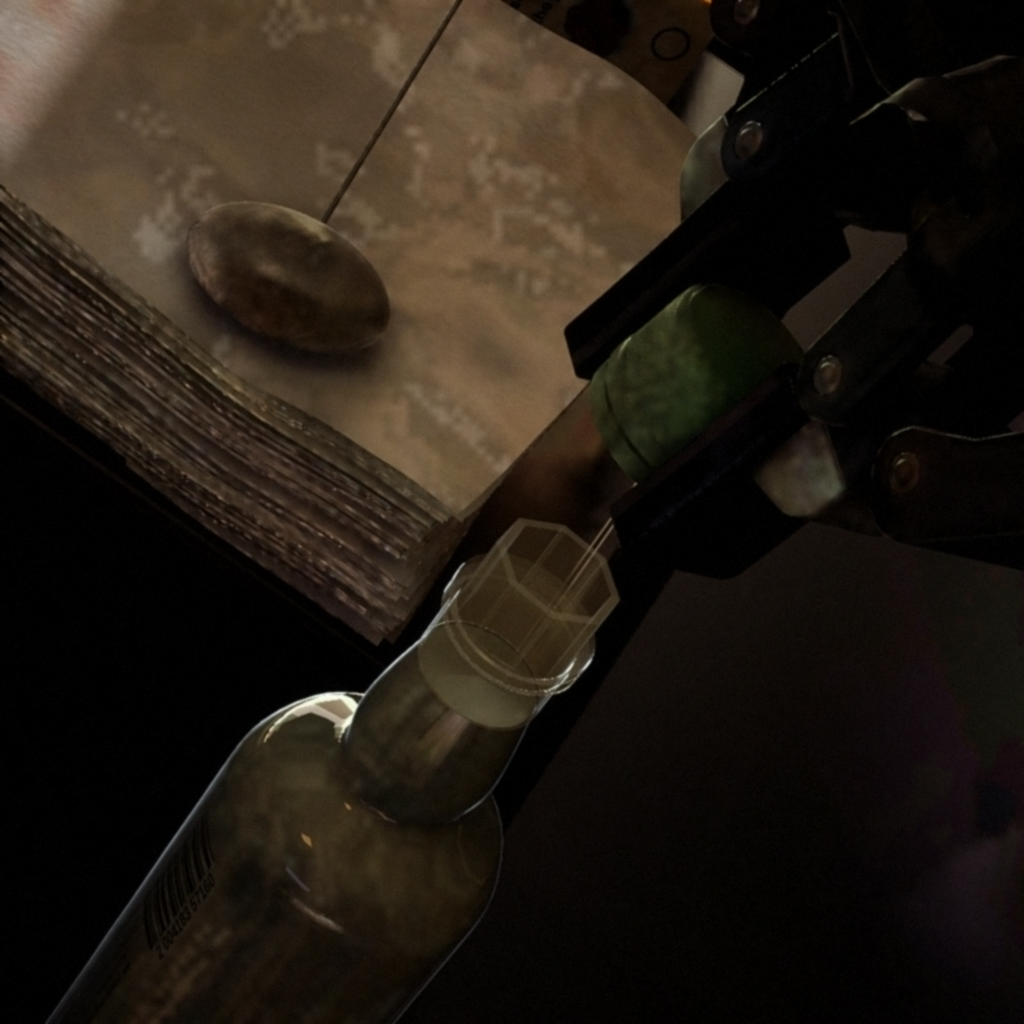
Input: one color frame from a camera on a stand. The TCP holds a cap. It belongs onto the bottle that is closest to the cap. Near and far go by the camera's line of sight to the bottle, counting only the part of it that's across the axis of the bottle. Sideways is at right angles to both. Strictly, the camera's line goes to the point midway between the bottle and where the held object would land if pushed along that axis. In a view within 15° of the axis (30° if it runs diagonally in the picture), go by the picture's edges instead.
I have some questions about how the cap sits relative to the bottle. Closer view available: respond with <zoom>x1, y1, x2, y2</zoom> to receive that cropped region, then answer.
<zoom>410, 190, 890, 670</zoom>
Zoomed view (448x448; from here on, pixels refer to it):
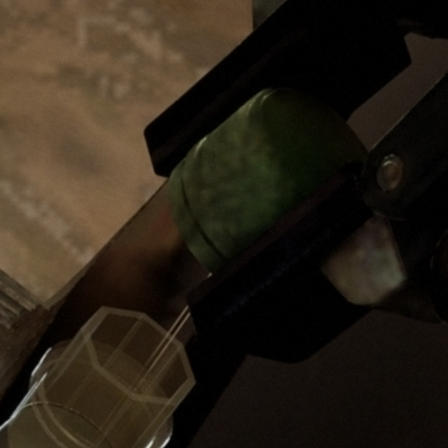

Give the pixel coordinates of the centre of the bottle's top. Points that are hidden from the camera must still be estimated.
(138, 355)

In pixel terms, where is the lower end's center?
(231, 228)

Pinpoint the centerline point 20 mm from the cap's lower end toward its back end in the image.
(320, 153)

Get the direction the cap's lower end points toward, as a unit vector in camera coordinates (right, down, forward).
[-0.61, 0.53, 0.59]

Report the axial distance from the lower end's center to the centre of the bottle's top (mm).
33 mm

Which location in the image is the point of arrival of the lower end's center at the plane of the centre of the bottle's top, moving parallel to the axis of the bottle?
(127, 366)

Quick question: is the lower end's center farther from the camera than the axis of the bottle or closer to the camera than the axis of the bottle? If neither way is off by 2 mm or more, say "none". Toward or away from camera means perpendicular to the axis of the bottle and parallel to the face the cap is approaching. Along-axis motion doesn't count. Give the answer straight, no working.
closer

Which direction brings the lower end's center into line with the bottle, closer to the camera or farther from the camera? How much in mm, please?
farther, 4 mm

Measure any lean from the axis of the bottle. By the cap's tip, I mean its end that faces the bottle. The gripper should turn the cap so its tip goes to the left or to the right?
So the tip goes to the right.

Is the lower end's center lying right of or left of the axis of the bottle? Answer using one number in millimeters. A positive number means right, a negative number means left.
0
